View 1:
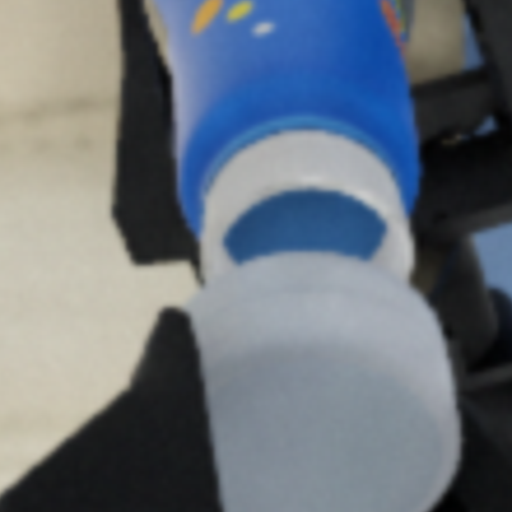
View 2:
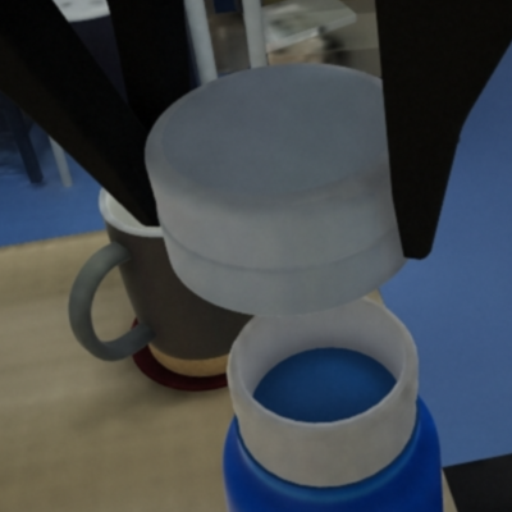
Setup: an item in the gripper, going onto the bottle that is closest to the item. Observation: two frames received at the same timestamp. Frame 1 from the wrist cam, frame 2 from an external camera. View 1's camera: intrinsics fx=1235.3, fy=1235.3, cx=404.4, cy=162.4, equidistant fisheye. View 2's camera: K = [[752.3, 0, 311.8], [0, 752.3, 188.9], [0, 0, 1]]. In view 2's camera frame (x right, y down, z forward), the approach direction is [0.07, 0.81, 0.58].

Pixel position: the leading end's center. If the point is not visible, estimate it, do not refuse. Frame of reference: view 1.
(304, 365)
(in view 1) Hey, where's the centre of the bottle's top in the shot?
(308, 266)
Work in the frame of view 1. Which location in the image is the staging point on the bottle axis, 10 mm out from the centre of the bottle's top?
(312, 302)
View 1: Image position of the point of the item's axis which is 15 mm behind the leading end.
(309, 435)
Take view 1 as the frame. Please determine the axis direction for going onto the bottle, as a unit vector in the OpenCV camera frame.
[-0.13, -0.49, 0.86]
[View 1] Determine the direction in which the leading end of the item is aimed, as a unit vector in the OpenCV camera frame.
[-0.11, -0.50, 0.86]
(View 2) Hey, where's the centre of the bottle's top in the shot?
(321, 353)
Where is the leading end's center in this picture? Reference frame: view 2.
(293, 227)
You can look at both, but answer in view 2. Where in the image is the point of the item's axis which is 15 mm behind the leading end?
(283, 151)
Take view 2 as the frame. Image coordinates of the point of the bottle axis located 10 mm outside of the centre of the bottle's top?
(317, 315)
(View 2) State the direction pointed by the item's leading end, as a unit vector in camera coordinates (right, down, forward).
[0.09, 0.80, 0.60]
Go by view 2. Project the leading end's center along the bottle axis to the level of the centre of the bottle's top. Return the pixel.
(307, 346)
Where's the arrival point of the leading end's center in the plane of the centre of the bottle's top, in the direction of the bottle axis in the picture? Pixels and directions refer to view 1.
(293, 256)
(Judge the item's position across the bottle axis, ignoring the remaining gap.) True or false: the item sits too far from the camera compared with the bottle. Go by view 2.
True
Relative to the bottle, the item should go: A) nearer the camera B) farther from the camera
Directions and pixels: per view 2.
A
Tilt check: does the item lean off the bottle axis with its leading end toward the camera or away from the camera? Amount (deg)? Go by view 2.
1° away
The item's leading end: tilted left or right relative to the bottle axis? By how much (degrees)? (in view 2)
1° right
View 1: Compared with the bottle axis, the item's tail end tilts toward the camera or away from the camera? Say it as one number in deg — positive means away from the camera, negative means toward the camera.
1
